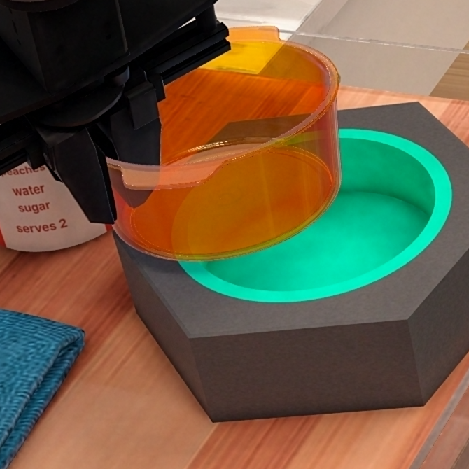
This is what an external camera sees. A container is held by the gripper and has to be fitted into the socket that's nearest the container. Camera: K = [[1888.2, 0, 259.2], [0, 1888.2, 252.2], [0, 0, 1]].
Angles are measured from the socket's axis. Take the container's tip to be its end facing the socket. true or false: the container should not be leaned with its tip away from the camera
false
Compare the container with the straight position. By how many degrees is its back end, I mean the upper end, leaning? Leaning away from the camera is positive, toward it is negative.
+5.3°
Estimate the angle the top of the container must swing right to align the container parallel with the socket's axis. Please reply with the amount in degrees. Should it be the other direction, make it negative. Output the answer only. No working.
-1.3
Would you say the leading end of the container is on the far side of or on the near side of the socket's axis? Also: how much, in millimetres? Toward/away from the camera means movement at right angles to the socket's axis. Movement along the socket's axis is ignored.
Far side, 10.5 mm
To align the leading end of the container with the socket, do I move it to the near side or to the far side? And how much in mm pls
Near side, 10.5 mm
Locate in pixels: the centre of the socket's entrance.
(310, 210)
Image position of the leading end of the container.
(227, 201)
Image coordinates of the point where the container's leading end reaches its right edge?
(338, 177)
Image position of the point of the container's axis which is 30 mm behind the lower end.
(210, 124)
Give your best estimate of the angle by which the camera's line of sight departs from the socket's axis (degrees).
54.1 degrees
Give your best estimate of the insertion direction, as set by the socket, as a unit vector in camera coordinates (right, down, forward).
[0.19, 0.78, 0.60]
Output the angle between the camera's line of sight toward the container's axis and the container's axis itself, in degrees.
60.2 degrees
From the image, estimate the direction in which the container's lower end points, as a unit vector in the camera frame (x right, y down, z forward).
[0.18, 0.83, 0.52]
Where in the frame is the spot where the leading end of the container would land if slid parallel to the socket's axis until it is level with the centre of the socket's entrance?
(229, 211)
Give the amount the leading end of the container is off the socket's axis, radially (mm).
28.2 mm
